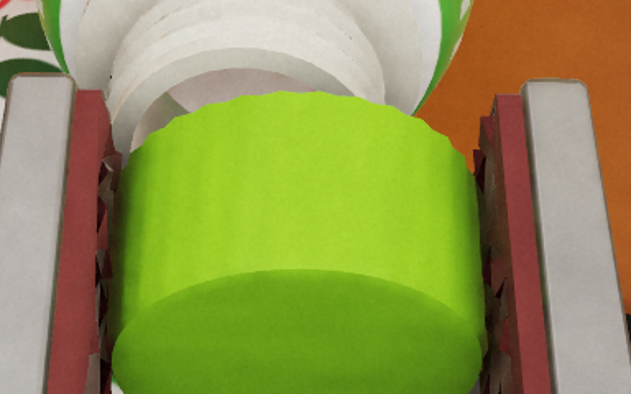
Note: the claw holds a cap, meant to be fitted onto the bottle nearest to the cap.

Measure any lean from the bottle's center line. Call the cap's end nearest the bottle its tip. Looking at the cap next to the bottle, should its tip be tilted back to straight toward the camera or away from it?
Its tip should be tilted back away from the camera.

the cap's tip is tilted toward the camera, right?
yes

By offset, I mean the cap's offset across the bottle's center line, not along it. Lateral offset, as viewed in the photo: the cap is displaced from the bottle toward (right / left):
Right
